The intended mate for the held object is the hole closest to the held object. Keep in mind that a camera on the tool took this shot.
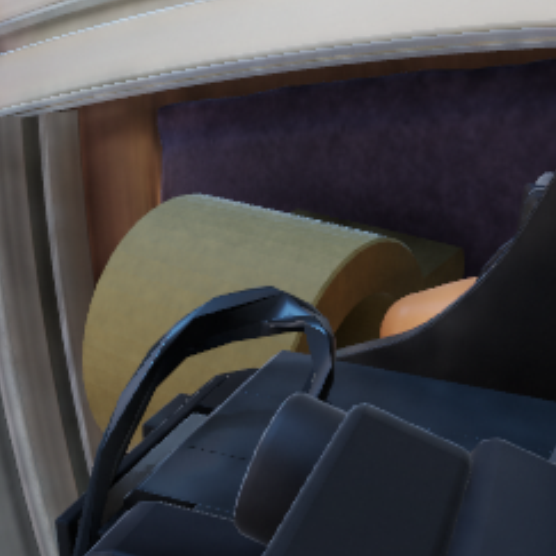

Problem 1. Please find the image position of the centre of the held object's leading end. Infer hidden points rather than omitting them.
[383, 328]
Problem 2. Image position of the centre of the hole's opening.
[360, 386]
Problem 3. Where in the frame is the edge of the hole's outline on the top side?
[388, 293]
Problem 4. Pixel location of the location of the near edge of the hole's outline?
[316, 376]
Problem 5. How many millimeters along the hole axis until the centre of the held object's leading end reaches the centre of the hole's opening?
5 mm
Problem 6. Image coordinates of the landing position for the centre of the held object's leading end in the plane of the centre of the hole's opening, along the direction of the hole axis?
[359, 321]
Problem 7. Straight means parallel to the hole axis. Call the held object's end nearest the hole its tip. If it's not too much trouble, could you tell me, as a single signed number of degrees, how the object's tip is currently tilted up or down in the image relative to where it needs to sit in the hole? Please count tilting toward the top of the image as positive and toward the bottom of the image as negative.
-6°
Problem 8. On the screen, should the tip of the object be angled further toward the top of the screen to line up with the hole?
Yes
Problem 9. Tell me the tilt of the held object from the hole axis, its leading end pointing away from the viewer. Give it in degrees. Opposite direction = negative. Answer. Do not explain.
-5
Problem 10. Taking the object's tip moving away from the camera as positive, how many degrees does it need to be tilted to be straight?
5°
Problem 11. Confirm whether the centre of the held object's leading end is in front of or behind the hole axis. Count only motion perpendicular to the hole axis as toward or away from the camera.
in front
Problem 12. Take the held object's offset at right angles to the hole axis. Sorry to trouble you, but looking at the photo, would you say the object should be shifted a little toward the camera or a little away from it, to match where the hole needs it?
away
